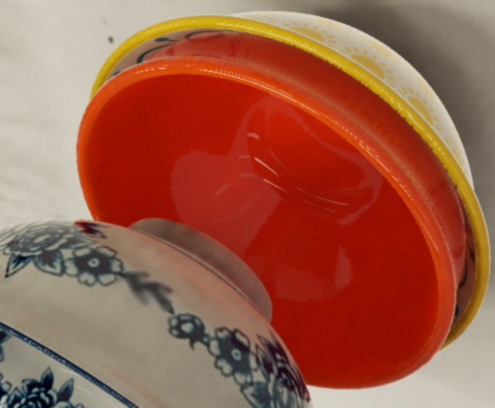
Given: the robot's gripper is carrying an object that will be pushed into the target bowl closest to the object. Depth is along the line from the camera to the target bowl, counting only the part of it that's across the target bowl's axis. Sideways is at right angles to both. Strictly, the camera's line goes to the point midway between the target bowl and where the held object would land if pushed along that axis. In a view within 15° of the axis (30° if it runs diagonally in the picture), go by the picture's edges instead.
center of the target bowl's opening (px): (242, 244)
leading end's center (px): (200, 272)
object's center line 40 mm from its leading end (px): (122, 389)
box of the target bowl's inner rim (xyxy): [83, 75, 436, 378]
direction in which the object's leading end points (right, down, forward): [0.50, -0.71, 0.49]
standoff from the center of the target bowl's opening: 4.2 mm
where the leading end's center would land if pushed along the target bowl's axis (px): (207, 263)
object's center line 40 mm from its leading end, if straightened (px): (120, 380)
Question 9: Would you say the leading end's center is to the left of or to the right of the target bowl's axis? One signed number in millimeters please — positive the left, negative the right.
4.9
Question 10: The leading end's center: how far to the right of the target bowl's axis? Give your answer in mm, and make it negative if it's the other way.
-4.9
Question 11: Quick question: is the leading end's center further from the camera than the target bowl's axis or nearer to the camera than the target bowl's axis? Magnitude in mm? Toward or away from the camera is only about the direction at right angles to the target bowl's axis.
further, 17.4 mm
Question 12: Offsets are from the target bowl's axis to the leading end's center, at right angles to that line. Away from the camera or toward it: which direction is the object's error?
Away from the camera.
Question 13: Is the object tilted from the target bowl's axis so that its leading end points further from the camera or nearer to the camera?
nearer
